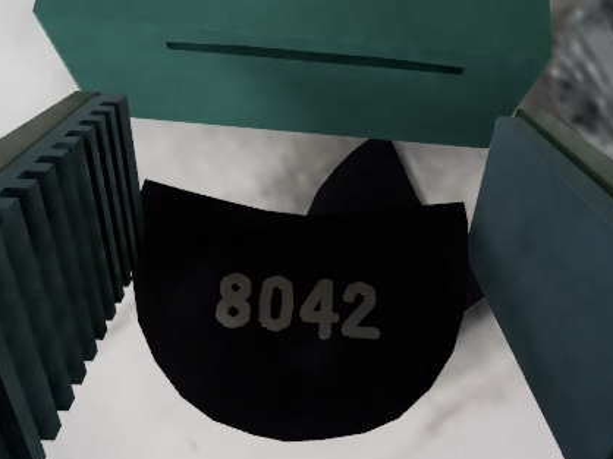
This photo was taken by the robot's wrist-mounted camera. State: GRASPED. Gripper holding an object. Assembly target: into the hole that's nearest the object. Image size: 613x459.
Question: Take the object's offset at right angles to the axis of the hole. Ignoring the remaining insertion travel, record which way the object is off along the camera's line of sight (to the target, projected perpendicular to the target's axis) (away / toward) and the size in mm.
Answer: Toward, 1.9 mm
